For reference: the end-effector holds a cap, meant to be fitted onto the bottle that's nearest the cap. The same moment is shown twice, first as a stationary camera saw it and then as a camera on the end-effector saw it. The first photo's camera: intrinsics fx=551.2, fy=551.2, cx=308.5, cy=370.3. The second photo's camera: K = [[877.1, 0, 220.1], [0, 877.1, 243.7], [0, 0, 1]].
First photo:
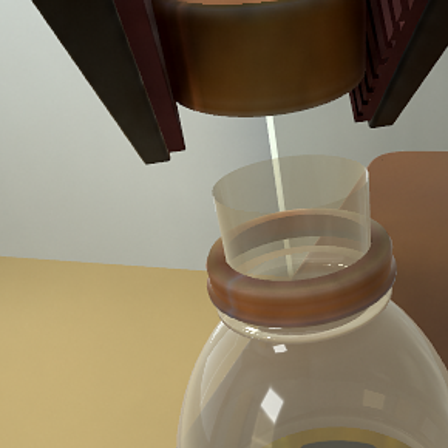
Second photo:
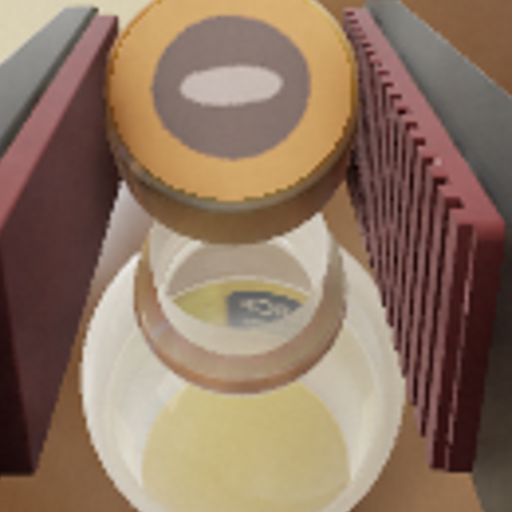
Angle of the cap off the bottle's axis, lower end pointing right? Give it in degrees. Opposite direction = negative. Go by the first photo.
-1

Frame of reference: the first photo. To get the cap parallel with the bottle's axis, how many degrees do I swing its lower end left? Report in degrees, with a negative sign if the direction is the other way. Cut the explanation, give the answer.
-1

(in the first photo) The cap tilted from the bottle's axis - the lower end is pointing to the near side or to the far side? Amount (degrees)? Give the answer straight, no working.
Far side, 9°

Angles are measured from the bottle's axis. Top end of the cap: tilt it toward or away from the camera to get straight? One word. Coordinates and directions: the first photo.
away

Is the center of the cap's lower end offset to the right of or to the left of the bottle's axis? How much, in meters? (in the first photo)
Left, 0.0019 m

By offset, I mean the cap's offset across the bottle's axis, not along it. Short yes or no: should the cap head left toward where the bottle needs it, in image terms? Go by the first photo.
No

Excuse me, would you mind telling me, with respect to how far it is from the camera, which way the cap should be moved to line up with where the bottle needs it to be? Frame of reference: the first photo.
Nearer the camera

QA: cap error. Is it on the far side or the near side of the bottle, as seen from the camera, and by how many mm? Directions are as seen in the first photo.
Far side, 9.9 mm
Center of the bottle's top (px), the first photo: [297, 243]
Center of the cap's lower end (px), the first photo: [265, 74]
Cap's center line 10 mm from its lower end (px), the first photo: [258, 3]
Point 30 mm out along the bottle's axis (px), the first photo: [275, 52]
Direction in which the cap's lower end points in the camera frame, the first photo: [0.06, 0.67, 0.74]
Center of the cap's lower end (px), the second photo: [232, 131]
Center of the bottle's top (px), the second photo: [239, 275]
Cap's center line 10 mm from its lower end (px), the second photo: [231, 98]
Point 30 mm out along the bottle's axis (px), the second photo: [237, 179]
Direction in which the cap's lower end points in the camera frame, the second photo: [0.03, 0.28, 0.96]
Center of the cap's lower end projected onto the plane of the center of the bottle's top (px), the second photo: [235, 218]
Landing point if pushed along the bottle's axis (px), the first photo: [284, 222]
